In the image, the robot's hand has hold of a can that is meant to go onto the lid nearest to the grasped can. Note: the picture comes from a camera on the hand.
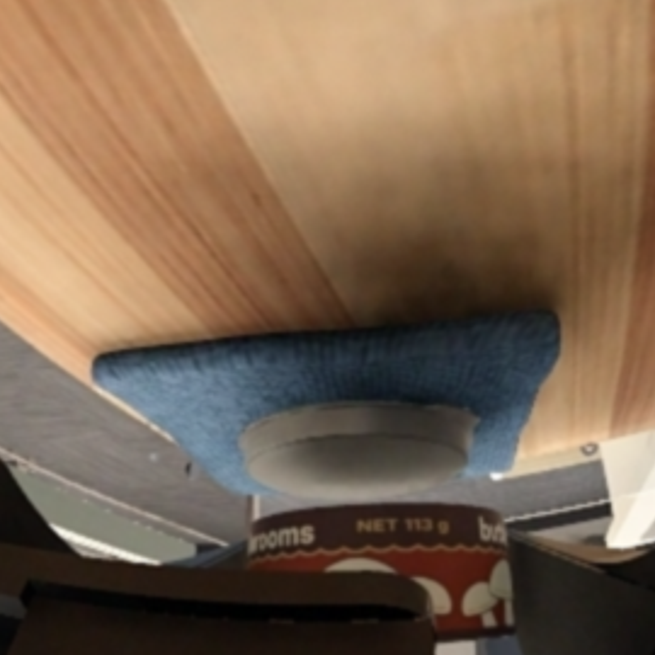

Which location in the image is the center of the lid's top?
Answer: (357, 473)

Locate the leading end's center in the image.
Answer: (377, 531)

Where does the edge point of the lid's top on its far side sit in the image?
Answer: (359, 500)

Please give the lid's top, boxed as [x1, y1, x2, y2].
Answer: [245, 435, 469, 500]

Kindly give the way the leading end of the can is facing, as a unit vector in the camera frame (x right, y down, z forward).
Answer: [-0.02, -0.77, 0.64]

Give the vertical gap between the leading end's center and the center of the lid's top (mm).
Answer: 18.7 mm

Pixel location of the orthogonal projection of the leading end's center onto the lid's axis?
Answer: (359, 537)

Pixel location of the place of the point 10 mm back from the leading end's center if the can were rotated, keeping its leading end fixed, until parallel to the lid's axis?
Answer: (378, 569)

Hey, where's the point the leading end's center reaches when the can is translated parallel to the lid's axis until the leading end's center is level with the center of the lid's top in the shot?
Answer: (373, 465)

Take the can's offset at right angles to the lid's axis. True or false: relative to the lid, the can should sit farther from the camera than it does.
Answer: True

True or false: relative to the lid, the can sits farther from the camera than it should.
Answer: False
